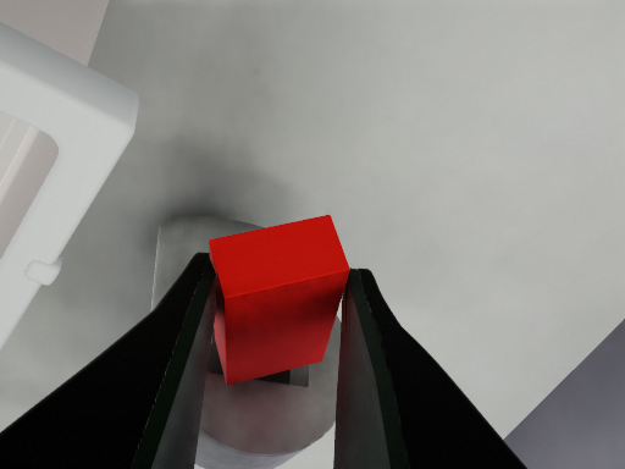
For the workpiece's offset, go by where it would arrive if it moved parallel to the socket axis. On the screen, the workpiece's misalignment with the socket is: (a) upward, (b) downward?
(b) downward
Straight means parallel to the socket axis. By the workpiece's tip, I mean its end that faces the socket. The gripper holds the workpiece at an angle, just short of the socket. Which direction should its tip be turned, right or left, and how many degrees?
Left, 15 degrees
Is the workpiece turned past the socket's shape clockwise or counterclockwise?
counterclockwise
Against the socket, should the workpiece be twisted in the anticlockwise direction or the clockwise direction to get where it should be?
clockwise
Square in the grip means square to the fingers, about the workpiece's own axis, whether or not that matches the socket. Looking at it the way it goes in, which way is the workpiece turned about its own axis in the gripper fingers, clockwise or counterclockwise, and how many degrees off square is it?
20° counterclockwise
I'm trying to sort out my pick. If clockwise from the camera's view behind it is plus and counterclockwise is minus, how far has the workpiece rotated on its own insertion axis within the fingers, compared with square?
-20°
